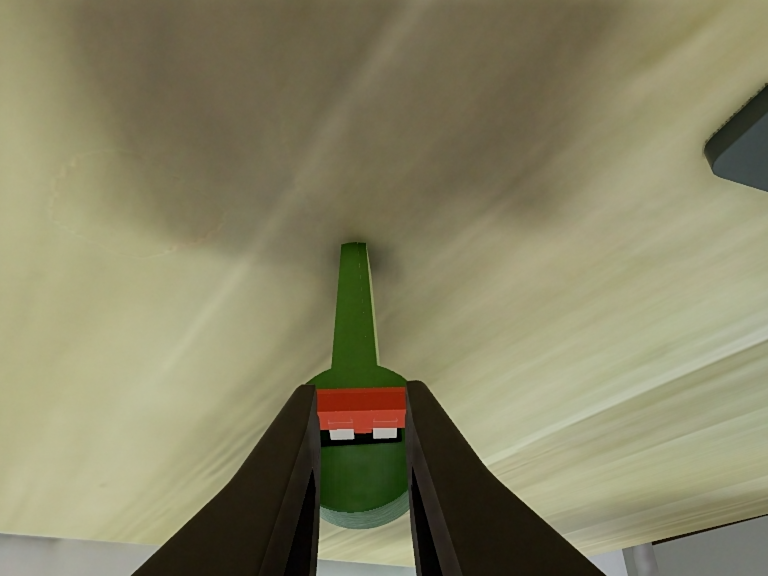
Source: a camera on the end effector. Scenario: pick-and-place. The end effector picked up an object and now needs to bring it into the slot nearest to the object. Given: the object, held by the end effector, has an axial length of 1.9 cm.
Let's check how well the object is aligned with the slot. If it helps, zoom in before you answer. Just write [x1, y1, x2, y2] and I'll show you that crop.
[270, 350, 480, 560]
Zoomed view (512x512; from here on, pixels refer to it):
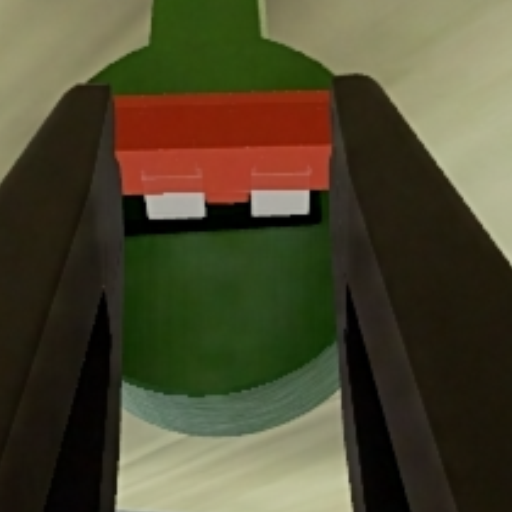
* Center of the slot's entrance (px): (205, 198)
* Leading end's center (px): (228, 213)
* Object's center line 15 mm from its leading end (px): (224, 143)
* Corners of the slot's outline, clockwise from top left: (93, 174), (318, 160), (321, 224), (90, 238)
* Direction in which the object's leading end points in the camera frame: [-0.01, 0.56, 0.83]
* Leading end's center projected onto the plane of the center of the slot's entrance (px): (229, 218)
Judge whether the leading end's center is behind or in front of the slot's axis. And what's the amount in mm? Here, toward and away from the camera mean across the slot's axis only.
In front, 2.3 mm
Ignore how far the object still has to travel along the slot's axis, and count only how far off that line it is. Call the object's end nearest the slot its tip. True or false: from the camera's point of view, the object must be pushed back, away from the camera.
True
